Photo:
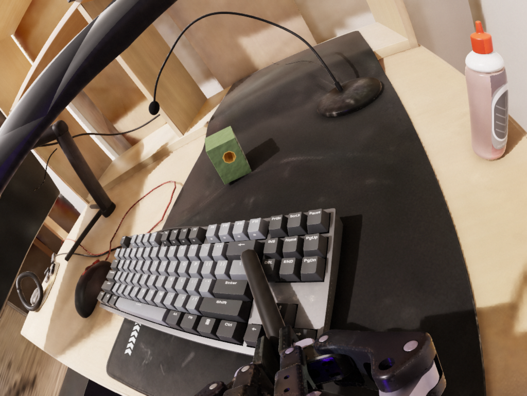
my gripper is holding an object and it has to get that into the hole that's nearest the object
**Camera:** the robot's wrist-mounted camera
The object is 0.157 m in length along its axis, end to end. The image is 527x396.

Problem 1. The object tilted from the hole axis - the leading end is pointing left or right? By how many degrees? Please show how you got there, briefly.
Leading end at [248, 254]
50 mm back along its center line: [264, 299]
If it were straight, that would be at [260, 300]
The difference has a component of 3.8 px right
At about 1.33 px/mm, that's 3.8 / 1.33 = 2.9 mm
Its tail end leans asin(2.9 / 50) = 3° that way, so its leading end points left
Answer: 3° left
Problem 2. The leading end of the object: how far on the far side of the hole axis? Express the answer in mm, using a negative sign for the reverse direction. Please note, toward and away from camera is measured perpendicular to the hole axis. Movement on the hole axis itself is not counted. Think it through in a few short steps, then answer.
Leading end at [248, 254], hole at [229, 157]
Gap along the axis ≈ 185.6 mm
Pushed straight in, it lands at [225, 161]
Its miss has a component of 2.7 px farther from the camera
Scale that way ≈ 0.62 px/mm
Offset = 2.7 / 0.62 = 4.4 mm
Answer: +4.4
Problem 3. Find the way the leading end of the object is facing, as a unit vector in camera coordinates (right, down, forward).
[-0.28, -0.54, 0.79]
